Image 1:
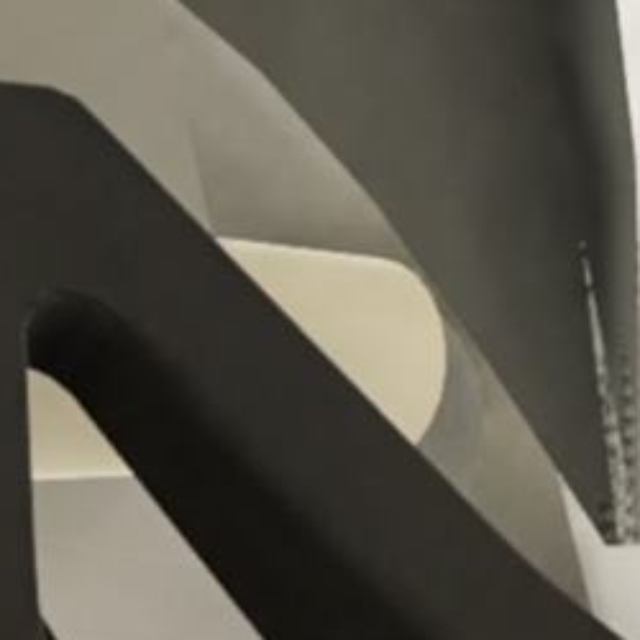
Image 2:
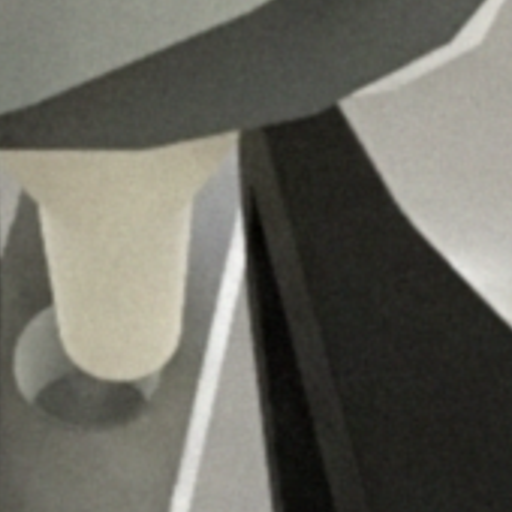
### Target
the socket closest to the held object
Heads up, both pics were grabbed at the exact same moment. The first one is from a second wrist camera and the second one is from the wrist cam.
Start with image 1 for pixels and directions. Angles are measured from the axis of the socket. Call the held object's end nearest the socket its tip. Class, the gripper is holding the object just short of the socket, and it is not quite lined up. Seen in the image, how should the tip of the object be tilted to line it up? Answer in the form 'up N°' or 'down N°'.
up 3°

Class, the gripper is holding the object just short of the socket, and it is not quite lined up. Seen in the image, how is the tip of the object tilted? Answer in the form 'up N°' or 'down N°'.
down 3°

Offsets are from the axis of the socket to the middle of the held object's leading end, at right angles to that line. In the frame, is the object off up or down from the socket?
up

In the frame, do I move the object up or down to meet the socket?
down

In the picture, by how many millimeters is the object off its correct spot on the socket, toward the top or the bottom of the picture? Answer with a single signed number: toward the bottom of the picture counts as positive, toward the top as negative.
-3.5 mm

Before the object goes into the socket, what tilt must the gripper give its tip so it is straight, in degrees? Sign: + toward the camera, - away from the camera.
-3°

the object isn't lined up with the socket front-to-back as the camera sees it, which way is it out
forward, toward the camera

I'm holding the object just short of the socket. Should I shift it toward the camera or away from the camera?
I should shift it away from the camera.

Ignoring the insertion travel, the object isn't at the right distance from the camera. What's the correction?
Move it farther from the camera.
